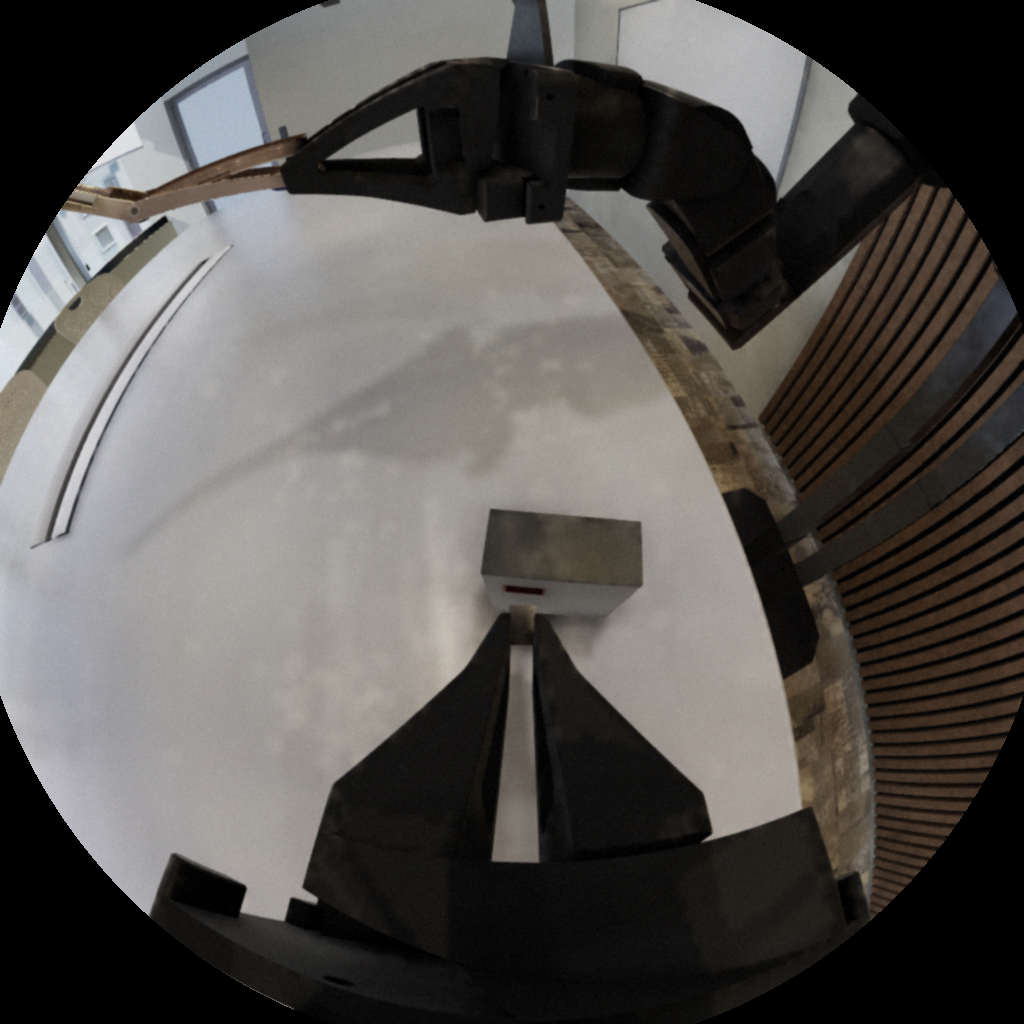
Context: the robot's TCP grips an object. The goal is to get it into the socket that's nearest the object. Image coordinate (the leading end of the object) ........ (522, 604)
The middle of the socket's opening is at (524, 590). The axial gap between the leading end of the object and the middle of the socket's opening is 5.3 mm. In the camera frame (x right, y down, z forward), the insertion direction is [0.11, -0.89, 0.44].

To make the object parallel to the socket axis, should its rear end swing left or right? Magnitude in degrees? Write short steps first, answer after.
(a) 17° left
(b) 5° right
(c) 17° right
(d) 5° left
Leading end at (522, 604)
10 mm back along its center line: (522, 636)
If it were straight, that would be at (519, 636)
The difference has a component of 2.6 px right
At about 3.26 px/mm, that's 2.6 / 3.26 = 0.8 mm
Its rear end leans asin(0.8 / 10) = 5° that way, so its leading end points left
So: d
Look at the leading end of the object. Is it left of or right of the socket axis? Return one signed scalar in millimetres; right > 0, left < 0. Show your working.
Leading end at (522, 604), socket at (524, 590)
Gap along the axis ≈ 5.3 mm
Pushed straight in, it lands at (524, 588)
Its miss has a component of 0.1 px right
Scale that way ≈ 3.14 px/mm
Offset = 0.1 / 3.14 = 0.0 mm
So: 0.0
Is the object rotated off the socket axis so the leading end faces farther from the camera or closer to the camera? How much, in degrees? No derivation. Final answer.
closer, 16°
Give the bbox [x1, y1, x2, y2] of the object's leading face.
[508, 603, 537, 605]
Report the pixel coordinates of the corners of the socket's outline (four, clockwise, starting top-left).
(505, 585), (543, 588), (542, 594), (506, 591)
